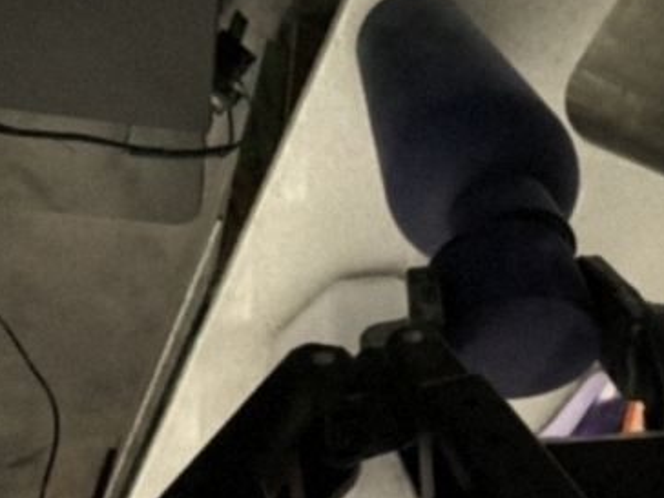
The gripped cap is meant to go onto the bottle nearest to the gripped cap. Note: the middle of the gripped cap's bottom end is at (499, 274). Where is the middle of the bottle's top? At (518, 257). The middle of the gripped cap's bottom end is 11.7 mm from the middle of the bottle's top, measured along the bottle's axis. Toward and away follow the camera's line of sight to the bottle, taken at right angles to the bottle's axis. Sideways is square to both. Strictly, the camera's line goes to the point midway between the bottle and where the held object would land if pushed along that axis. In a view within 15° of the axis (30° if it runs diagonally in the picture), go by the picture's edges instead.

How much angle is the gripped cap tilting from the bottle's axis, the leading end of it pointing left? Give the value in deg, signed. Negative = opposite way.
-7
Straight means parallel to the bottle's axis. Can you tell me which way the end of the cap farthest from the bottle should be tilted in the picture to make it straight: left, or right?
Right
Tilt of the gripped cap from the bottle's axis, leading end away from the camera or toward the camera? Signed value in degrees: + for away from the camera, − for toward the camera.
-5
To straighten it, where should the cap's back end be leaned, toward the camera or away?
It should be leaned toward the camera.
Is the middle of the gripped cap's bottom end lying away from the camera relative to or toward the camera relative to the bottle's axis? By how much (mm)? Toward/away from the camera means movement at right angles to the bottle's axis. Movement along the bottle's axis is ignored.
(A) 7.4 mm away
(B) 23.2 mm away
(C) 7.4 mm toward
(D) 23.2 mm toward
C
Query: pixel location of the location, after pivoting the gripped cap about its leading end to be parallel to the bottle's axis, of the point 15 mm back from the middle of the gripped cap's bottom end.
(514, 309)
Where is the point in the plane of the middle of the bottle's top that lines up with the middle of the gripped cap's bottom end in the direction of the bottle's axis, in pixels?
(488, 249)
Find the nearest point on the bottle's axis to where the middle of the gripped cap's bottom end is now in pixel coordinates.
(530, 281)
